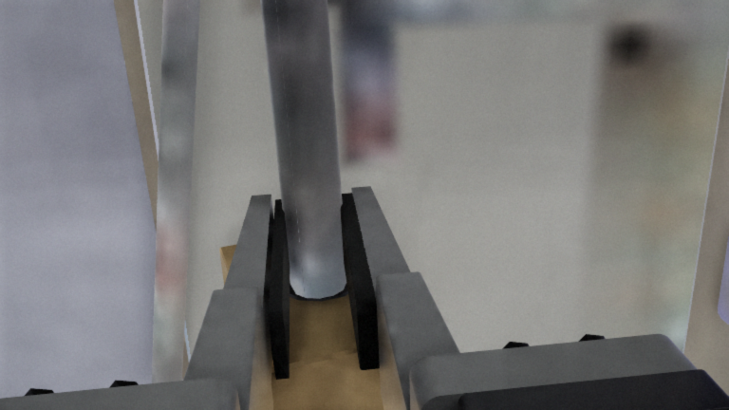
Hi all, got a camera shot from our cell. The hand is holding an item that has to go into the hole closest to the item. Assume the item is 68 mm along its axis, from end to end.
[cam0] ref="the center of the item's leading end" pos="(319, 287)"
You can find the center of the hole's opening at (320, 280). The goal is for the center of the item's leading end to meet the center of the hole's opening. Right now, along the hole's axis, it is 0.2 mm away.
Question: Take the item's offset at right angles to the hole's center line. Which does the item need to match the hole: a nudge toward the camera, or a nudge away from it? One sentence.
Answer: It needs a nudge away from the camera.
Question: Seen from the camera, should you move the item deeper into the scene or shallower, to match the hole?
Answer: Deeper
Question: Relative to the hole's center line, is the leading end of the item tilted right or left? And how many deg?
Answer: 0 degrees
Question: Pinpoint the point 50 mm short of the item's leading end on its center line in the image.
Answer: (297, 44)
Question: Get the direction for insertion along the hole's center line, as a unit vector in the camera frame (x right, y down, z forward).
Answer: [0.05, 0.94, 0.34]
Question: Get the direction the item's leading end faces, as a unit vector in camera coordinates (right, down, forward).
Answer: [0.06, 0.94, 0.34]
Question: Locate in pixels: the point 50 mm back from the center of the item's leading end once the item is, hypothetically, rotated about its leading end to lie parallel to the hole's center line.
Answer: (299, 44)
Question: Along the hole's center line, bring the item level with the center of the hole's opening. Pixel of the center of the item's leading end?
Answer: (319, 288)
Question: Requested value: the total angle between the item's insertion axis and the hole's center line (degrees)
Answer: 0 degrees
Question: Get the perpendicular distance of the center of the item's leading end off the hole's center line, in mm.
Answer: 4 mm
